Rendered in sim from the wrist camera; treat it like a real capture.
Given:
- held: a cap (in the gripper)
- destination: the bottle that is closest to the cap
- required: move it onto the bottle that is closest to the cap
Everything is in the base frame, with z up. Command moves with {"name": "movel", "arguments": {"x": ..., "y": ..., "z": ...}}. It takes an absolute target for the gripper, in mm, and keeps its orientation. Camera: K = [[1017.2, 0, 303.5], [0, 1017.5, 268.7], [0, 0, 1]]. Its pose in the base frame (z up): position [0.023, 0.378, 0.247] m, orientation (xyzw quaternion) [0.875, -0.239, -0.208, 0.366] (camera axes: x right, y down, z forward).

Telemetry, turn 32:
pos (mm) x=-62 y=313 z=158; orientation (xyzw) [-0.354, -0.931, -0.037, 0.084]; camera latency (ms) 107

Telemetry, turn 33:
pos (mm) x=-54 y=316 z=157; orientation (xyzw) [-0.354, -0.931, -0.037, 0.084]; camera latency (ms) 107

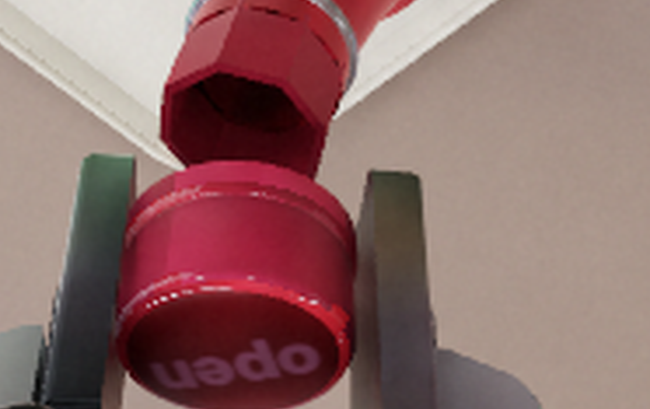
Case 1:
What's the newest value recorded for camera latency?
107 ms
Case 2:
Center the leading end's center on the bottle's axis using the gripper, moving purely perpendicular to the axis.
{"name": "movel", "arguments": {"x": -55, "y": 321, "z": 157}}
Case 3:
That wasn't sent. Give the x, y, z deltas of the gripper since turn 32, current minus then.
x=8 y=3 z=-1
